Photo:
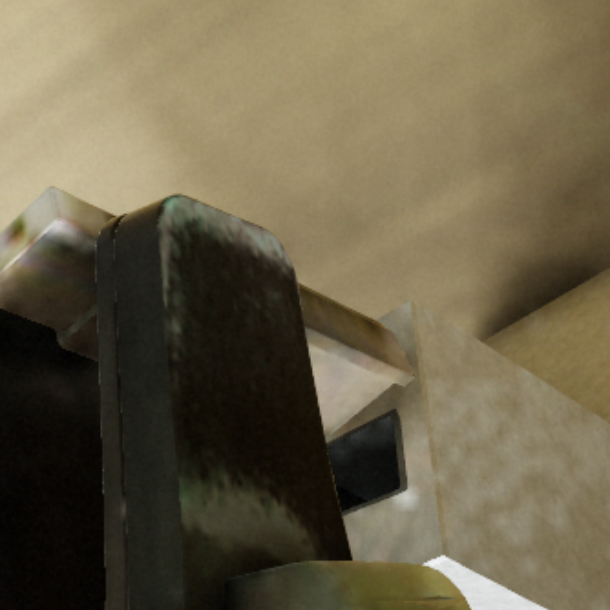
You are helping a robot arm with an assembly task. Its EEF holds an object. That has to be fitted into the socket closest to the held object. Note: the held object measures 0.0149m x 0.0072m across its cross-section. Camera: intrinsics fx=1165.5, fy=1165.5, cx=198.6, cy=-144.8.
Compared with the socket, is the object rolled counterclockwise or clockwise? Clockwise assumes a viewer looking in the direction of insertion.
counterclockwise

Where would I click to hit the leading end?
[357, 388]

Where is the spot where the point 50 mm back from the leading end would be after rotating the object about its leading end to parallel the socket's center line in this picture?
[18, 193]

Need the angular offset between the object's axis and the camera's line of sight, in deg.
38°

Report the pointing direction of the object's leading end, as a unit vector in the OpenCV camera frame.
[0.67, 0.50, 0.55]

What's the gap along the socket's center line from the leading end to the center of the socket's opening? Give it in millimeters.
3 mm

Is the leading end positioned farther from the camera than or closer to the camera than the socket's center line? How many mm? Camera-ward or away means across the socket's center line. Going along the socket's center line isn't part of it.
0 mm

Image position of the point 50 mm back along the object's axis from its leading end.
[40, 252]

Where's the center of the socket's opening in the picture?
[344, 475]

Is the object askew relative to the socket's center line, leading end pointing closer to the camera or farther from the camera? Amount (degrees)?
farther, 11°

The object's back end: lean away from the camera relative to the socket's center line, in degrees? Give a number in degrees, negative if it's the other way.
-11

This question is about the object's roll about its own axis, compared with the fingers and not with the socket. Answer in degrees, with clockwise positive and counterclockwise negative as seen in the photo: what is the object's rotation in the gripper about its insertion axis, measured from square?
-16°

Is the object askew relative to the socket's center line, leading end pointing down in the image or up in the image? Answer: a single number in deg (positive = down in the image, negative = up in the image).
-5

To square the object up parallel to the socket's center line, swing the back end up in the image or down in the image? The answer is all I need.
up

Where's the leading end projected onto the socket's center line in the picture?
[325, 465]

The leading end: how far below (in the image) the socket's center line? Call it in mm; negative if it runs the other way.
-9

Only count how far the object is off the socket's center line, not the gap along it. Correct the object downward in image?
Yes

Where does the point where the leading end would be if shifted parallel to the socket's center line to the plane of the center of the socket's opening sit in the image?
[375, 398]

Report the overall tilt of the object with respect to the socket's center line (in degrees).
11°
